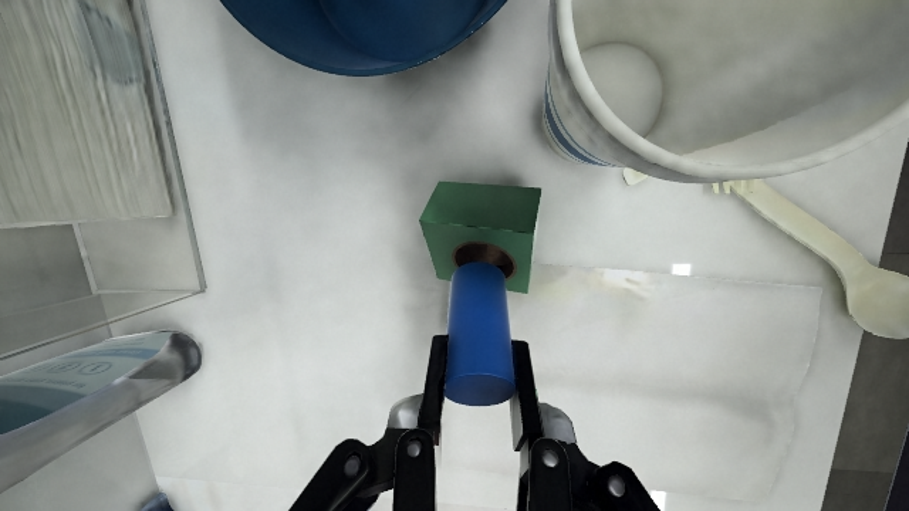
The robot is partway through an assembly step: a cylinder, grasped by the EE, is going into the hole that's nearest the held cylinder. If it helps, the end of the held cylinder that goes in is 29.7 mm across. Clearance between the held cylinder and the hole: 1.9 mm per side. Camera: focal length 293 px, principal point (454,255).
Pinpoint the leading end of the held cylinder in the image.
(478,281)
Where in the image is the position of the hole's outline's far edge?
(479,279)
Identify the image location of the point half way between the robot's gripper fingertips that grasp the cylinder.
(478,348)
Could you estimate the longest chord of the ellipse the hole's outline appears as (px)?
60 px
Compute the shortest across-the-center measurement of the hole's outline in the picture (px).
35 px
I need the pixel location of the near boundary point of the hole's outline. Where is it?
(489,245)
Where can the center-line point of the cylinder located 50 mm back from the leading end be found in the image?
(478,366)
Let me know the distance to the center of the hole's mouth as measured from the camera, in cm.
16.5 cm
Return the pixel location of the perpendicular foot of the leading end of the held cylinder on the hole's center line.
(479,277)
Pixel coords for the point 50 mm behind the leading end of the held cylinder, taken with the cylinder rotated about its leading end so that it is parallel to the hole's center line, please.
(451,370)
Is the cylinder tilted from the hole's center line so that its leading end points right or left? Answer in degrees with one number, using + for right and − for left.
-12
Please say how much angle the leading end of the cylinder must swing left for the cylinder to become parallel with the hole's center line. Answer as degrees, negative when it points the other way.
-12
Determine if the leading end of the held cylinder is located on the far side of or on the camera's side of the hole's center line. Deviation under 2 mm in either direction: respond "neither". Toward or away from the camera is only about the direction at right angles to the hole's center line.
Far side
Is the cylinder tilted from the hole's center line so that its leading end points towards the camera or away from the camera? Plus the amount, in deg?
Away, 12°
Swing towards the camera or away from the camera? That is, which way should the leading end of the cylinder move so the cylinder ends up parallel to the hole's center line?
Towards
